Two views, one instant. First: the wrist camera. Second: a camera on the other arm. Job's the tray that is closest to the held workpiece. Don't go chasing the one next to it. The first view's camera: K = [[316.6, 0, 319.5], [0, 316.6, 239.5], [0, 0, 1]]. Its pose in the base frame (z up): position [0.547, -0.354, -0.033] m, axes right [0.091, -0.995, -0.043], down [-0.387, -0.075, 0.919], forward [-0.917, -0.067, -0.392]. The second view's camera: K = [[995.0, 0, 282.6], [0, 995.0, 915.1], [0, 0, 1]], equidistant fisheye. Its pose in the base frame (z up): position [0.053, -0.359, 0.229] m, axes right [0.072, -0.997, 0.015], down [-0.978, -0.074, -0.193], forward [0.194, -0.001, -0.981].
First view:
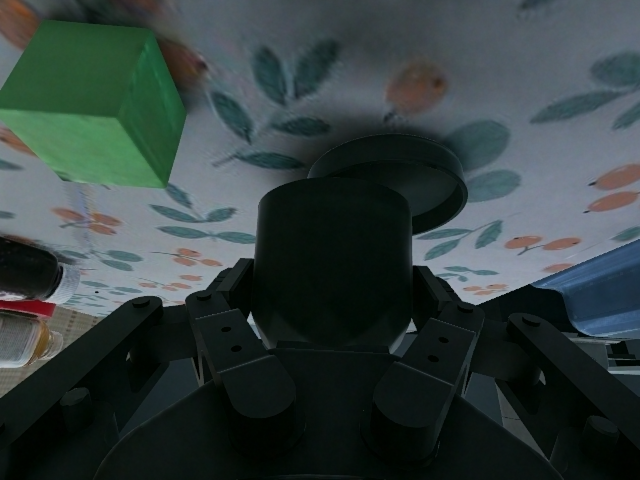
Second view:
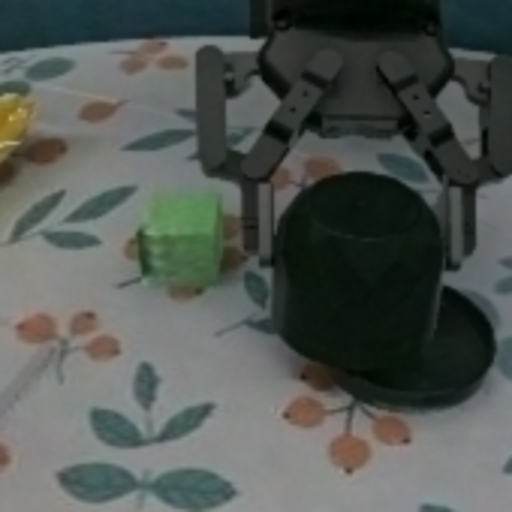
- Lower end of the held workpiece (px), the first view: (333,218)
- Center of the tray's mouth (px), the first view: (382,208)
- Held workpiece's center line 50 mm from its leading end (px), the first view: (330,317)
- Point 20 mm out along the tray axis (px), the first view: (383,243)
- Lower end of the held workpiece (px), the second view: (353,310)
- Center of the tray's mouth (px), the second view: (408,331)
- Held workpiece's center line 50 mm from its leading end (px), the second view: (361,233)
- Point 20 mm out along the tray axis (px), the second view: (413,302)
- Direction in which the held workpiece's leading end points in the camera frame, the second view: [-0.01, 0.16, 0.99]
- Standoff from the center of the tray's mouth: 9.0 mm
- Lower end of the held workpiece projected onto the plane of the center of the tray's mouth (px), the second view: (352,323)
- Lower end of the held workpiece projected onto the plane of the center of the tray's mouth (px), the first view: (334,202)
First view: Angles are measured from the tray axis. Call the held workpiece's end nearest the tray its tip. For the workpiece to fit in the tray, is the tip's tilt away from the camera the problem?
No
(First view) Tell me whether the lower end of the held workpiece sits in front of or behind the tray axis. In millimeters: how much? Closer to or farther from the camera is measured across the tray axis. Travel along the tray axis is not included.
In front, 7.4 mm
